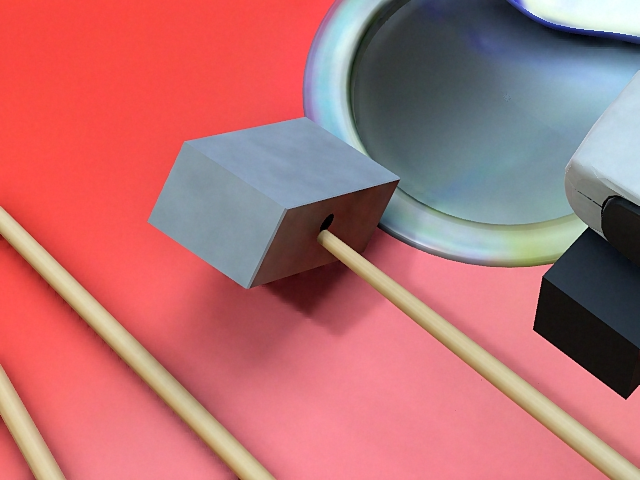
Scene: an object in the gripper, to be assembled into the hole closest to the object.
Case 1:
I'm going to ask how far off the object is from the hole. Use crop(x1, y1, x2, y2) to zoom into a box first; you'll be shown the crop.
crop(240, 120, 420, 300)
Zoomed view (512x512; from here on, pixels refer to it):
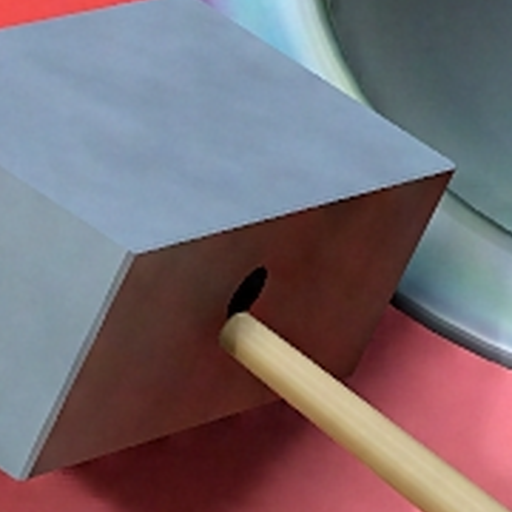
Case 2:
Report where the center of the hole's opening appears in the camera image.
(246, 294)
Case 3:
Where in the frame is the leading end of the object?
(229, 325)
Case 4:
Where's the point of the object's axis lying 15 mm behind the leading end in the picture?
(345, 417)
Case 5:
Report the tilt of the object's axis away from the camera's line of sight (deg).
74
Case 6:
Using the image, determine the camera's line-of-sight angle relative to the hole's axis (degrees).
71
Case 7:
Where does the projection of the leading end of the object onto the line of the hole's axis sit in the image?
(264, 305)
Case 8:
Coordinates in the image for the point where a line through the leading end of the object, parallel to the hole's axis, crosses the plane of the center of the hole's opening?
(211, 313)
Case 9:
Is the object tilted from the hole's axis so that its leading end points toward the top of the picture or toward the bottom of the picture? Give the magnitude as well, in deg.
5° up
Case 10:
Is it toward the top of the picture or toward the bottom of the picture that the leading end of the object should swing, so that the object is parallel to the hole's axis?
down
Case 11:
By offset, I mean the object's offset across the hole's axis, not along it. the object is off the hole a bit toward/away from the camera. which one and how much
toward, 6 mm
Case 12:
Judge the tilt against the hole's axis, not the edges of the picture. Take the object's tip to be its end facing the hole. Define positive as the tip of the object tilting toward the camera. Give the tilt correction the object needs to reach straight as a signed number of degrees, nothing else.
-4
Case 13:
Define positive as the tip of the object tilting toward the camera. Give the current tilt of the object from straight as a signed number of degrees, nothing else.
4
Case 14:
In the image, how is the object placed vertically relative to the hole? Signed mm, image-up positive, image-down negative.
-4 mm
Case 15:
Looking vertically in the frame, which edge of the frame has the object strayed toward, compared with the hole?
The bottom edge
